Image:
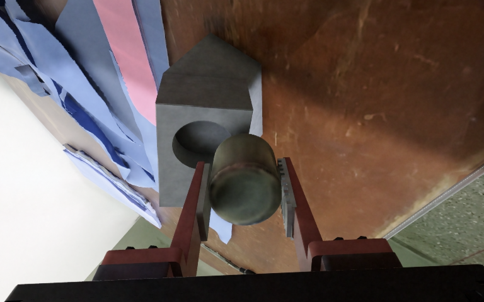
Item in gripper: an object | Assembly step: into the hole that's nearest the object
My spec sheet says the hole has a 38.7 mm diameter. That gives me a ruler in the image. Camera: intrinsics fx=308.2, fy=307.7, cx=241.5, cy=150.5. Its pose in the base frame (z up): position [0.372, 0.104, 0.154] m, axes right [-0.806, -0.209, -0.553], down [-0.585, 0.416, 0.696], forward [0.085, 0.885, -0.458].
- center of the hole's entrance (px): (203, 146)
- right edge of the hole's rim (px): (233, 144)
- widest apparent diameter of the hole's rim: 62 px
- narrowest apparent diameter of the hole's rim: 49 px
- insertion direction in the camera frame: [-0.09, -0.61, 0.79]
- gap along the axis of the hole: 9.5 mm
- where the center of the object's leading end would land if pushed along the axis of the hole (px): (243, 151)
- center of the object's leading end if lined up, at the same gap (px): (203, 155)
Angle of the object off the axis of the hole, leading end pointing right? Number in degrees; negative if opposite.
5
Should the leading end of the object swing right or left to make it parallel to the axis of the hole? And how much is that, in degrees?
5° left
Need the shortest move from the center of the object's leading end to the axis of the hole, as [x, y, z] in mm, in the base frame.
[21.7, -0.9, 14.2]
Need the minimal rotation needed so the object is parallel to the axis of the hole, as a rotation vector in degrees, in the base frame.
[-8, -7, -10]
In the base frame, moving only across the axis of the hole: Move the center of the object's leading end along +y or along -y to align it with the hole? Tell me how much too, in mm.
0.9 mm -y
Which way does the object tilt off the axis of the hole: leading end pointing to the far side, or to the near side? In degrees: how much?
13° to the far side
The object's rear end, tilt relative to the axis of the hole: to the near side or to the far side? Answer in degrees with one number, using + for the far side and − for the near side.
-13
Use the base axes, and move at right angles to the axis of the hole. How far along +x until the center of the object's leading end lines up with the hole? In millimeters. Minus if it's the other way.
21.7
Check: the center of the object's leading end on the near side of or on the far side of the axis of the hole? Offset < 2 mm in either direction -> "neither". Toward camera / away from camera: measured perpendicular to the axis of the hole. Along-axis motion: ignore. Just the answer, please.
far side
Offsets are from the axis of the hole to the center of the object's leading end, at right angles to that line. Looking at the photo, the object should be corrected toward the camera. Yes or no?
Yes
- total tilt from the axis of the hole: 14°
